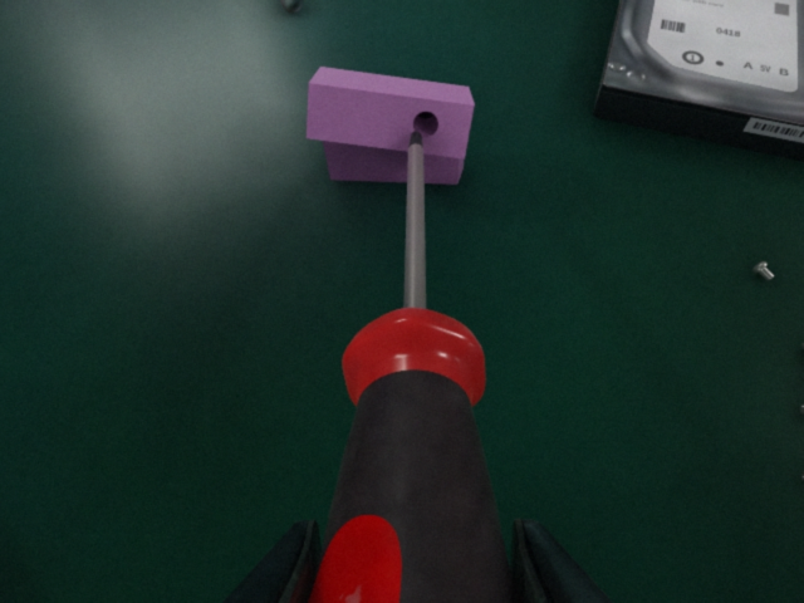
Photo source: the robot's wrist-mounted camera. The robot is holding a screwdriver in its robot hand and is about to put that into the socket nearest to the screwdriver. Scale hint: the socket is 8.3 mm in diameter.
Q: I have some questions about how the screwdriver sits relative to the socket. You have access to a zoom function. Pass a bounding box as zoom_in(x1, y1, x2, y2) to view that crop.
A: zoom_in(350, 70, 480, 200)
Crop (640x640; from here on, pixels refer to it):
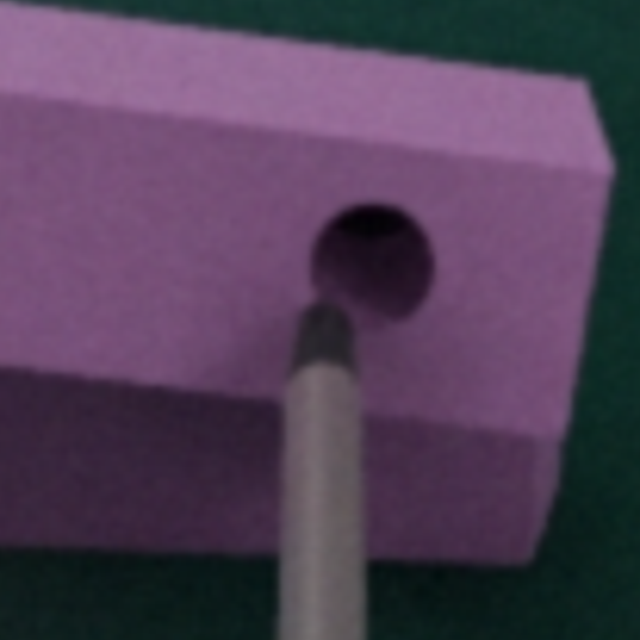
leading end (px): (323, 308)
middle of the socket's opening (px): (372, 266)
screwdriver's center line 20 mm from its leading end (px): (320, 440)
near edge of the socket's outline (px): (371, 202)
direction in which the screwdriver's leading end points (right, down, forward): [0.03, -0.62, 0.79]
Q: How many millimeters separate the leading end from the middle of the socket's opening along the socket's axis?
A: Can't tell exactly from nearly end-on: roughly 0 to 13 mm. A side view would settle it.
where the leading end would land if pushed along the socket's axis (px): (323, 305)
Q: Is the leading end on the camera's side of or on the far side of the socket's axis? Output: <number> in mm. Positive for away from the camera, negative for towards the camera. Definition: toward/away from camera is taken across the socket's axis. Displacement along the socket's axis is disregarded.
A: 2.5
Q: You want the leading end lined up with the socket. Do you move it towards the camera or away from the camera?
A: towards
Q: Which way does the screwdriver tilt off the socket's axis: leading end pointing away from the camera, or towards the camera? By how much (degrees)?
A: 7° towards
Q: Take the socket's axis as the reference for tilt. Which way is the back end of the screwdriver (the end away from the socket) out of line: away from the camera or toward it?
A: Away from the camera
